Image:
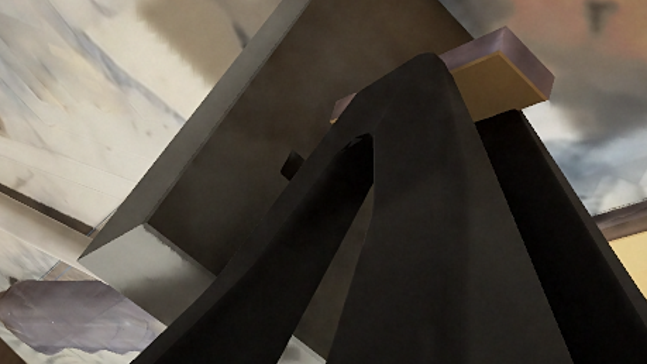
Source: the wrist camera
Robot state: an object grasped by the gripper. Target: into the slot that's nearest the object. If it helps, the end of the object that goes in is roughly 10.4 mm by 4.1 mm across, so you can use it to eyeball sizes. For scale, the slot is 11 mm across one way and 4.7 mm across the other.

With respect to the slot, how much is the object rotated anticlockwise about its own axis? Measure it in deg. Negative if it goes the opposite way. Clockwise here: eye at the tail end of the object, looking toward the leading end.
8

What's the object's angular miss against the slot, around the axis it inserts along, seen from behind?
8 degrees counterclockwise

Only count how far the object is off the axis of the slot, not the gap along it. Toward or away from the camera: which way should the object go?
Toward the camera

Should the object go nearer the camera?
Yes

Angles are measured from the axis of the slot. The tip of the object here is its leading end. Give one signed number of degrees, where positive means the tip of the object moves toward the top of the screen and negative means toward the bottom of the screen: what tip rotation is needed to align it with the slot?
-5

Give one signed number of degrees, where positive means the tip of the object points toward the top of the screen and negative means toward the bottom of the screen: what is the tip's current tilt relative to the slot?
5

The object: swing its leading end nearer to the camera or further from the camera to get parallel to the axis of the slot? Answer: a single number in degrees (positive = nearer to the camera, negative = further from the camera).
0

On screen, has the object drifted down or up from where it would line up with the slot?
Up

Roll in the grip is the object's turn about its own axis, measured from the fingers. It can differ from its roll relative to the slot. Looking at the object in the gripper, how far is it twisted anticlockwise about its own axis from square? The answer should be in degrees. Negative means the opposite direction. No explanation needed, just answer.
0
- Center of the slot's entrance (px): (312, 183)
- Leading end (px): (351, 132)
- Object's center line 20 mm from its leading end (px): (445, 97)
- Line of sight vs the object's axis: 43 degrees
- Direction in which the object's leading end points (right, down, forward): [-0.70, 0.26, 0.66]

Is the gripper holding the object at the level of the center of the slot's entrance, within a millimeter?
No
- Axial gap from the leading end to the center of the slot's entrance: 4 mm
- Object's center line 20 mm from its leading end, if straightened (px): (440, 85)
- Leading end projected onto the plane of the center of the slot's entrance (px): (336, 140)
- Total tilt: 5 degrees
